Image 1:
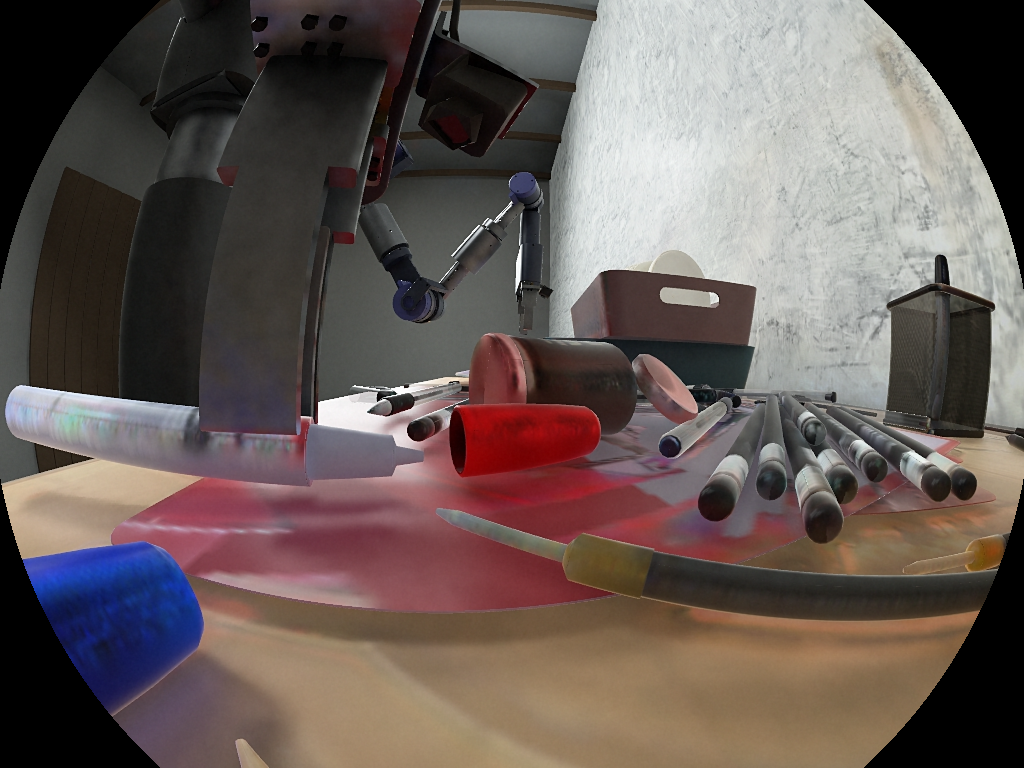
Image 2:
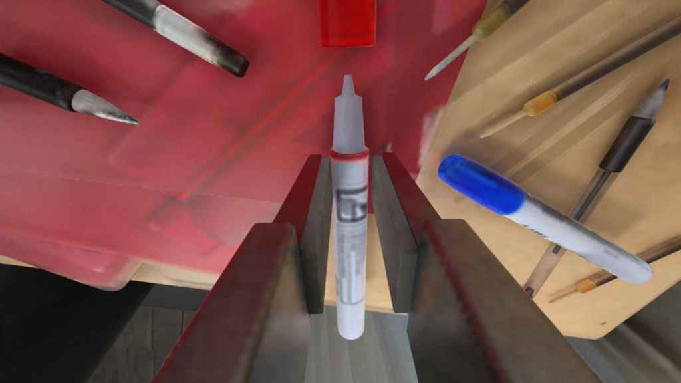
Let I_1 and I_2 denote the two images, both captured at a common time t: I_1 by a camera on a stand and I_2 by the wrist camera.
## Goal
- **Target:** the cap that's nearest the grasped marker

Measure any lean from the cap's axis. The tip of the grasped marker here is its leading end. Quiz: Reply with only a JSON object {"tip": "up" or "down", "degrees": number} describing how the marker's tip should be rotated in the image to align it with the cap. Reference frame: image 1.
{"tip": "up", "degrees": 5}

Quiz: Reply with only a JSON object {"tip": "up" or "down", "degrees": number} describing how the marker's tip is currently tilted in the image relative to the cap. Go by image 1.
{"tip": "down", "degrees": 5}

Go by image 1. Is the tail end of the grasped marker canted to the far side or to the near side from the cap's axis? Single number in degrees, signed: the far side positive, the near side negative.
1
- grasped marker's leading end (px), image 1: (423, 456)
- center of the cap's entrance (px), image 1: (457, 441)
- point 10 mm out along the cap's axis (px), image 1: (412, 444)
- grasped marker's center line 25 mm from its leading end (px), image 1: (308, 451)
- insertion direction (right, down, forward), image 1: [0.92, -0.01, 0.40]
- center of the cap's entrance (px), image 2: (347, 47)
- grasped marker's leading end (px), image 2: (348, 75)
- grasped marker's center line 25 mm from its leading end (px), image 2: (348, 150)
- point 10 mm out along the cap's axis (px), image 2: (348, 83)
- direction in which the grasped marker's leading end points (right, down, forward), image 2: [-0.01, -0.90, -0.43]
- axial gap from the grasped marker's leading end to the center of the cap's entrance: 7.8 mm
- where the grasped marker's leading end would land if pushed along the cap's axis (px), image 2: (347, 47)
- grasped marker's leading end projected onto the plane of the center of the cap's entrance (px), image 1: (457, 454)
